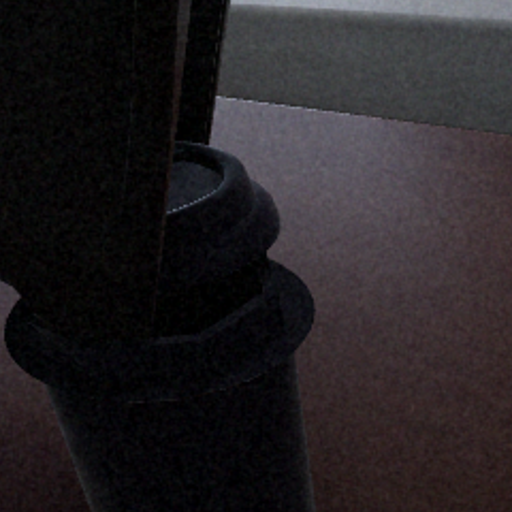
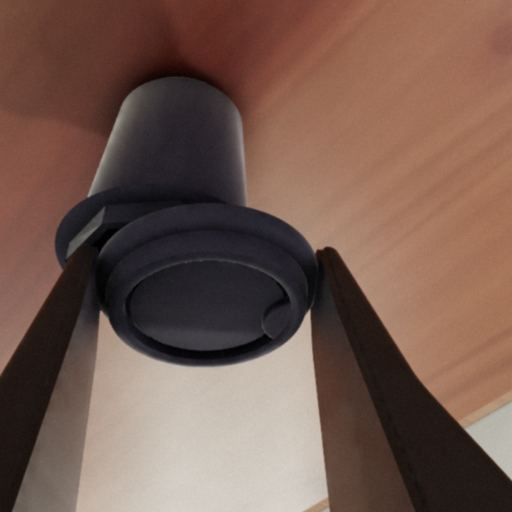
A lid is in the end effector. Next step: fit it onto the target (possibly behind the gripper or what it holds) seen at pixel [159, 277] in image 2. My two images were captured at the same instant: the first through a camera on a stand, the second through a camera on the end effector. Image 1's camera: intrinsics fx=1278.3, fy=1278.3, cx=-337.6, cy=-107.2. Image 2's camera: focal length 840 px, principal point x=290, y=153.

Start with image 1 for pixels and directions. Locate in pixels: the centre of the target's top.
x=143, y=280
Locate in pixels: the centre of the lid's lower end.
x=126, y=236
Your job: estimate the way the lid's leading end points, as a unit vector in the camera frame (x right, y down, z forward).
[0.24, 0.97, 0.06]
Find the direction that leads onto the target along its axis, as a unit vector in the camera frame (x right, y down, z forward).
[0.28, 0.95, 0.13]
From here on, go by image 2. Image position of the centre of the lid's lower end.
x=207, y=277
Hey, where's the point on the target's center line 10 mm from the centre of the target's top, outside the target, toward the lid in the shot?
x=152, y=328
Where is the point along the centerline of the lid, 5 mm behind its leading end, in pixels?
x=207, y=303
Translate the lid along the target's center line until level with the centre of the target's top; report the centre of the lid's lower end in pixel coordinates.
x=208, y=269
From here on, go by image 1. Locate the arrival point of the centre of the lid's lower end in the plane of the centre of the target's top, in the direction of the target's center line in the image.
x=129, y=249
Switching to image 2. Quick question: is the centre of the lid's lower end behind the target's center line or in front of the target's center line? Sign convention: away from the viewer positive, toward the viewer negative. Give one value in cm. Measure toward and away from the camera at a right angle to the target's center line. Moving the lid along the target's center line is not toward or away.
-0.35
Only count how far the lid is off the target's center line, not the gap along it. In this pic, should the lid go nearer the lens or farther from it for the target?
Farther
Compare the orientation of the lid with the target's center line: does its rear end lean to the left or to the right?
Right
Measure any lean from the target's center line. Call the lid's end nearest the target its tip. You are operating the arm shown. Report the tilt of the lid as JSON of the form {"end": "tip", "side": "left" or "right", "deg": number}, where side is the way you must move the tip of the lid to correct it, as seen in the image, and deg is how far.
{"end": "tip", "side": "right", "deg": 4}
